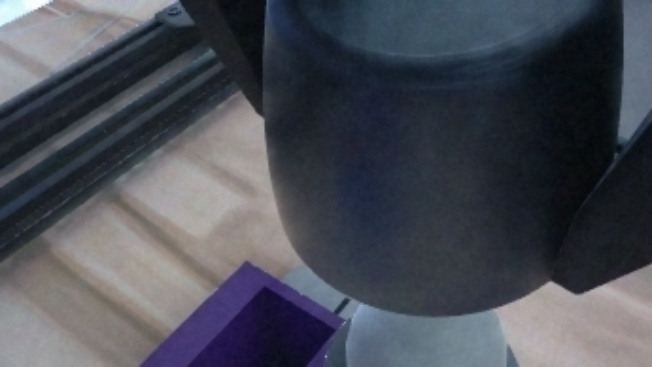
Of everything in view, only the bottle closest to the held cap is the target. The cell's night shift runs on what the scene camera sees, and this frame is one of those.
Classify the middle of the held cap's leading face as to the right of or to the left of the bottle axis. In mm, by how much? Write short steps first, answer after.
Bottom at [432, 169], bottle at [433, 308]
Gap along the axis ≈ 33.1 mm
Pushed straight on, it lands at [413, 299]
Its miss has a component of 21.3 px to the left
Scale that way ≈ 5.35 px/mm
Offset = 21.3 / 5.35 = 4.0 mm
Answer: 4.0 mm left
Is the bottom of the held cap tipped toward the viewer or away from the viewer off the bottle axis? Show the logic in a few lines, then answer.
Bottom at [432, 169]
20 mm back along its center line: [434, 53]
If it were straight, that would be at [452, 35]
The difference has a component of 17.6 px toward the viewer
At about 5.12 px/mm, that's 17.6 / 5.12 = 3.4 mm
Its top leans asin(3.4 / 20) = 10° that way, so its bottom points away from the viewer
Answer: away
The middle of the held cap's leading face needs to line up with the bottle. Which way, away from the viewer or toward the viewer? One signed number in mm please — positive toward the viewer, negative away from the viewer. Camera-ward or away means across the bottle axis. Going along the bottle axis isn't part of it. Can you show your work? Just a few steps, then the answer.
Bottom at [432, 169], bottle at [433, 308]
Gap along the axis ≈ 33.1 mm
Pushed straight on, it lands at [413, 299]
Its miss has a component of 5.6 px away from the viewer
Scale that way ≈ 4.42 px/mm
Offset = 5.6 / 4.42 = 1.3 mm
Answer: 1.3
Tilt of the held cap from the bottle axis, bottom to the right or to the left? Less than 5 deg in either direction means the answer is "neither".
neither
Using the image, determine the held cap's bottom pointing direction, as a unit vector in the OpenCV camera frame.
[0.13, 0.46, 0.88]
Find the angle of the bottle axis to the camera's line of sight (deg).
33
